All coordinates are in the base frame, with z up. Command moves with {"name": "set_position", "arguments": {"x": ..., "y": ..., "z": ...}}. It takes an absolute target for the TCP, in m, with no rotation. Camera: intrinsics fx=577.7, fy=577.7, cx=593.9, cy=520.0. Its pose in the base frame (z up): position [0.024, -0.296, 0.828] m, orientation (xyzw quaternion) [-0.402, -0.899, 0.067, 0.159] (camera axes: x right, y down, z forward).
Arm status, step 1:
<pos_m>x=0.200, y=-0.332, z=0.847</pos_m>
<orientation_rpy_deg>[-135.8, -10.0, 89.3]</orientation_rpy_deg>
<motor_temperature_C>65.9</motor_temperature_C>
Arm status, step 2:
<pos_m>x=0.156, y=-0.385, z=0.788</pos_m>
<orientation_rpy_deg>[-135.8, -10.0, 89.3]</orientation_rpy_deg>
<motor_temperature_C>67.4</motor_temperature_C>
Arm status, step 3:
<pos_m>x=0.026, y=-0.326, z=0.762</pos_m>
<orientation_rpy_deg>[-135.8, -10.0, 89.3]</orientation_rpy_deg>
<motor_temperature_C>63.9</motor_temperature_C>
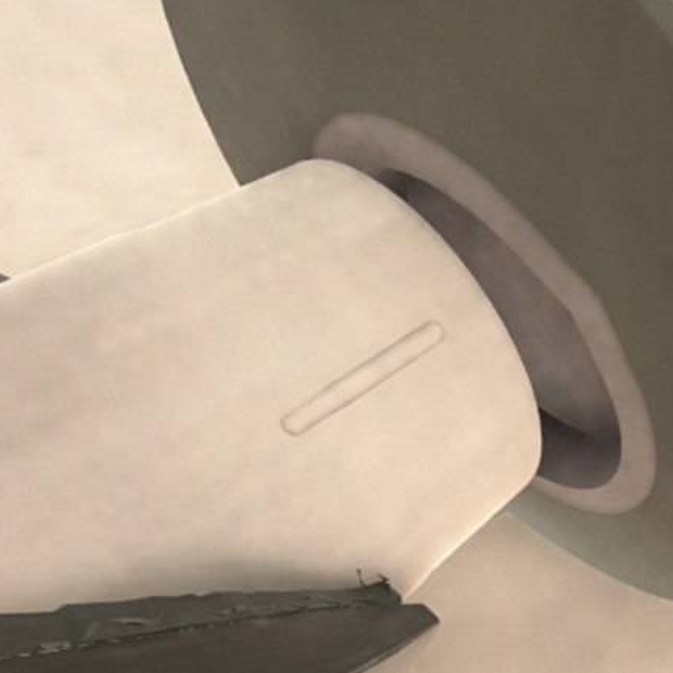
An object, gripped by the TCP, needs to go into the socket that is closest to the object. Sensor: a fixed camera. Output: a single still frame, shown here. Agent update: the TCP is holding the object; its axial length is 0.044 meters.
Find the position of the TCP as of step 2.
x=0.156, y=-0.385, z=0.788

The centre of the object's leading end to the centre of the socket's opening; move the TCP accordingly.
{"name": "set_position", "arguments": {"x": 0.022, "y": -0.320, "z": 0.763}}
